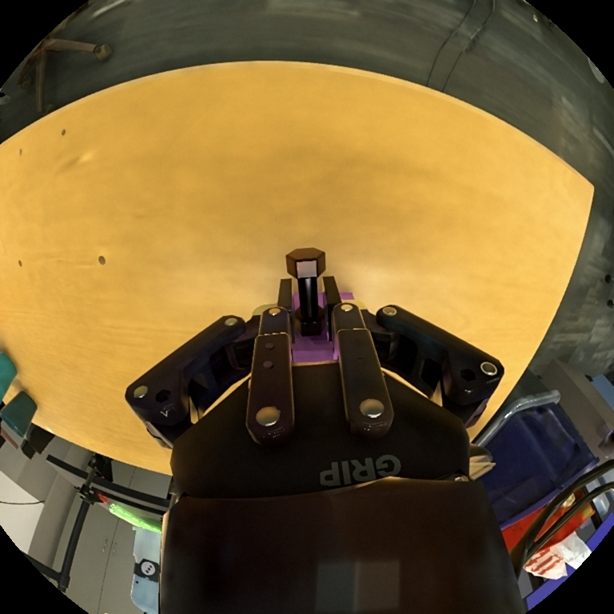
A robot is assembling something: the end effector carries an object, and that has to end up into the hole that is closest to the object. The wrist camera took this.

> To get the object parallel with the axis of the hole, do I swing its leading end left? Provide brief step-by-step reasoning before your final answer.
Leading end at (310, 328)
30 mm back along its center line: (307, 285)
If it were straight, that would be at (311, 284)
The difference has a component of 3.9 px left
At about 1.77 px/mm, that's 3.9 / 1.77 = 2.2 mm
Its rear end leans asin(2.2 / 30) = 4° that way, so its leading end points right
Final answer: Yes

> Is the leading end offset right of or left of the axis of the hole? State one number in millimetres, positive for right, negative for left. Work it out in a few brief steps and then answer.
Leading end at (310, 328), hole at (324, 331)
Gap along the axis ≈ 1.4 mm
Pushed straight in, it lands at (310, 330)
Its miss has a component of 14.0 px left
Scale that way ≈ 1.61 px/mm
Offset = 14.0 / 1.61 = 8.7 mm
Final answer: -8.7

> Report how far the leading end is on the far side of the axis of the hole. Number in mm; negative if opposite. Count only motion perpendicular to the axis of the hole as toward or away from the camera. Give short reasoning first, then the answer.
Leading end at (310, 328), hole at (324, 331)
Gap along the axis ≈ 1.4 mm
Pushed straight in, it lands at (310, 330)
Its miss has a component of 1.3 px farther from the camera
Scale that way ≈ 0.92 px/mm
Offset = 1.3 / 0.92 = 1.4 mm
Final answer: 1.4

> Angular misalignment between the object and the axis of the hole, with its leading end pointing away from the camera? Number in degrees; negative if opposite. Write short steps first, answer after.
If it were straight, the object would be seen about 56° from end-on
It's seen about 54° from end-on
Its rear end leans 56 - 54 = 2° closer to the camera, so its leading end points farther from the camera
Final answer: 2

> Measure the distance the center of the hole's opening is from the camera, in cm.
16.1 cm

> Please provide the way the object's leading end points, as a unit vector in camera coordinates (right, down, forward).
[0.06, 0.85, 0.52]

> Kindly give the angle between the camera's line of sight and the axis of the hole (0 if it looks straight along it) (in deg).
55 degrees
